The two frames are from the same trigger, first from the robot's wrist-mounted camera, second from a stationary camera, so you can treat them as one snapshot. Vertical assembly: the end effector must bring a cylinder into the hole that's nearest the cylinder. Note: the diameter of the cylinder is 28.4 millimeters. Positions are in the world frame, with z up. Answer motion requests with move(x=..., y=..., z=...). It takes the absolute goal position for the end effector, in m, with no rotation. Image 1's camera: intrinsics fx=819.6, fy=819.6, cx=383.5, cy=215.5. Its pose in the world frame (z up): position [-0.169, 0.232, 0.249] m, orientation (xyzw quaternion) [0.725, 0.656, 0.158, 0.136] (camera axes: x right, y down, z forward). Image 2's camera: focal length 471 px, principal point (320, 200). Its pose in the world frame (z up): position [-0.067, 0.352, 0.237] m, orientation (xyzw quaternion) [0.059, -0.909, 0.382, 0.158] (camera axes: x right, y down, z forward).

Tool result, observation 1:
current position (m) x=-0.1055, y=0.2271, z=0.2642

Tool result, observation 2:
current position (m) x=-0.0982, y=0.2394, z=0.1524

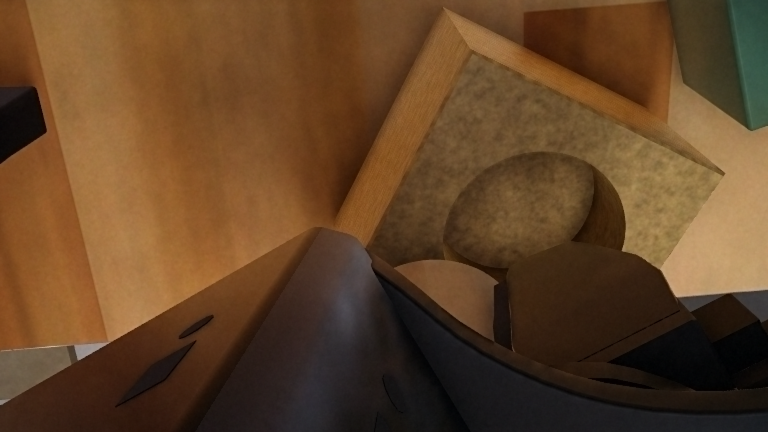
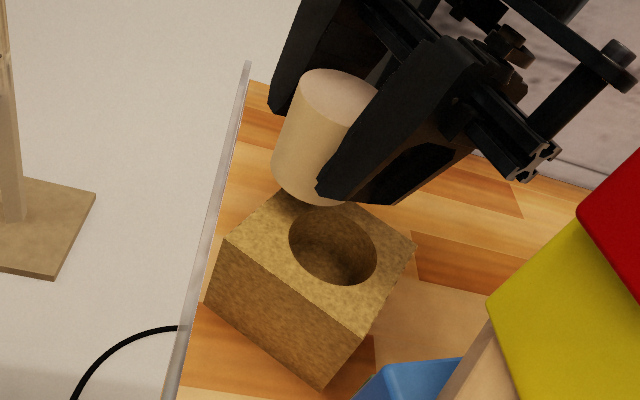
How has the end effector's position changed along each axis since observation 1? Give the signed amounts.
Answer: x=0.0073, y=0.0123, z=-0.1118
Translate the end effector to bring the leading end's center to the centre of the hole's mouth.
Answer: move(x=-0.1086, y=0.2579, z=0.1418)
